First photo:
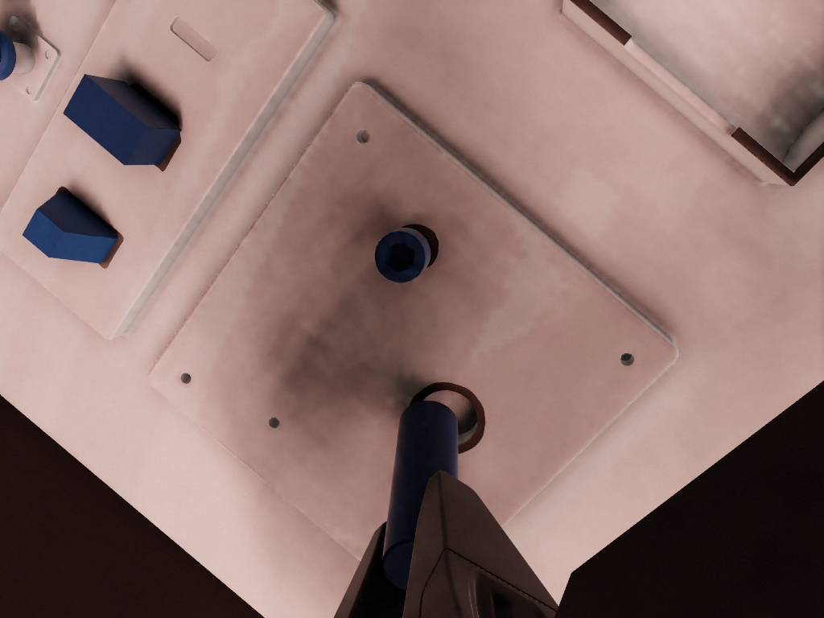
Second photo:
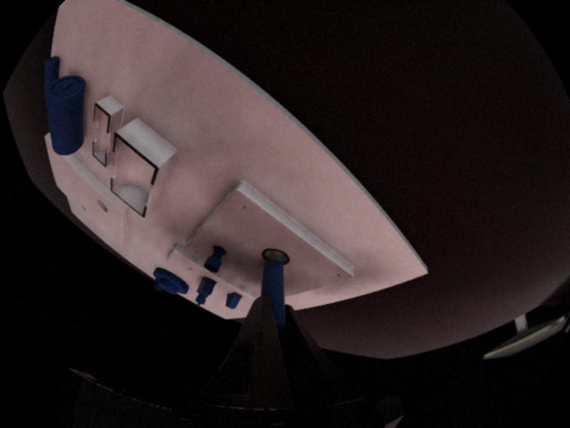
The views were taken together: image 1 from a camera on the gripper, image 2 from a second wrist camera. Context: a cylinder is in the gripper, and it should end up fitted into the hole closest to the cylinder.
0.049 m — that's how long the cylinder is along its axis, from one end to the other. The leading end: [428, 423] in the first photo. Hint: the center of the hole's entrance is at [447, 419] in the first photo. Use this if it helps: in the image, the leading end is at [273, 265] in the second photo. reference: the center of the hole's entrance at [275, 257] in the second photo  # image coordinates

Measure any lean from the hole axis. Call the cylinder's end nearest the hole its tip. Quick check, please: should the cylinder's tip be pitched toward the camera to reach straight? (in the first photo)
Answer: No
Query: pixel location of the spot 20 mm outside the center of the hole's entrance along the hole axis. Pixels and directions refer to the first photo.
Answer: [436, 450]
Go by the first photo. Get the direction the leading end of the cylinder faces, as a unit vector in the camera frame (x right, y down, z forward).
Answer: [0.06, -0.45, 0.89]
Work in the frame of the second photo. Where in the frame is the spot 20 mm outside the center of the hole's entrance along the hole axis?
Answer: [268, 280]
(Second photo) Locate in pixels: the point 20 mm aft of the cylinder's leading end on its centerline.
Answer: [272, 288]
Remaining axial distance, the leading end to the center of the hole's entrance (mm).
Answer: 5 mm
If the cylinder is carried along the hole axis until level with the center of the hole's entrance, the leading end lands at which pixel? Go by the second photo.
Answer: [274, 260]
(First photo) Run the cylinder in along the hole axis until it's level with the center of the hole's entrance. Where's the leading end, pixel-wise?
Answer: [431, 416]
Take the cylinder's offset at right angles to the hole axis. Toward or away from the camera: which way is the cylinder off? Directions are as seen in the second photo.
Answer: Away from the camera
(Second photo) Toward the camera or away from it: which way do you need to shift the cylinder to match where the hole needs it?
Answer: Toward
